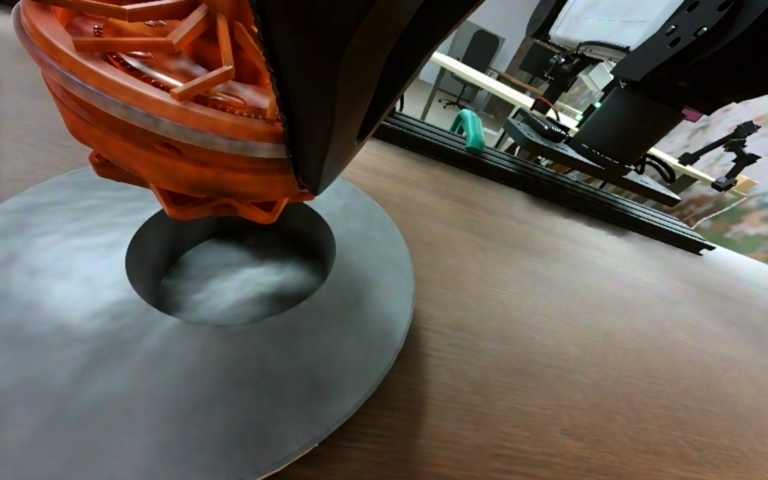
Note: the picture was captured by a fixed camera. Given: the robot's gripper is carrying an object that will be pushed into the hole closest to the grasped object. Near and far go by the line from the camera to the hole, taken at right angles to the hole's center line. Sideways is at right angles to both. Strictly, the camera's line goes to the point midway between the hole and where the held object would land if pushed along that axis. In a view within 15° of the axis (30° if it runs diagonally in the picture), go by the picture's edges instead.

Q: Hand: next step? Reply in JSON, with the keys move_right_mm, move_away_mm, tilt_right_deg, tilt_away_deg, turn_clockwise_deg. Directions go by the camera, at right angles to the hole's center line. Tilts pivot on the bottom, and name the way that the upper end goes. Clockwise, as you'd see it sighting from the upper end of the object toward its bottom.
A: {"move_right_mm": 2.5, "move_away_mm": -13.0, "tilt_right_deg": -6, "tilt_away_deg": 6, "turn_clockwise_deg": 0}

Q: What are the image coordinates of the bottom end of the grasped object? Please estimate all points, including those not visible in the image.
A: [228, 158]

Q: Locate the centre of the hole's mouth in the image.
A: [249, 240]

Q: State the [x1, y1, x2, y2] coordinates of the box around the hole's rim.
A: [125, 188, 336, 324]

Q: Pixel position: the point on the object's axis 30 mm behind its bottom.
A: [230, 26]

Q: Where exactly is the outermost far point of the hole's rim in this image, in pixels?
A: [241, 187]

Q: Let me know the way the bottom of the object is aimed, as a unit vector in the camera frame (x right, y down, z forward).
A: [-0.45, 0.61, 0.66]

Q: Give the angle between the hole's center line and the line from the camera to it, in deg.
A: 43°

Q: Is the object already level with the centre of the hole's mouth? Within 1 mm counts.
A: No

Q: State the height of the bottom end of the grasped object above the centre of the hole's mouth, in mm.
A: 20 mm

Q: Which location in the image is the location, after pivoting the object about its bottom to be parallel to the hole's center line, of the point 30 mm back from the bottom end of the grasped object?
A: [208, 13]

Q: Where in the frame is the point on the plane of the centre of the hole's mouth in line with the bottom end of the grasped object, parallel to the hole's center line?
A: [236, 212]
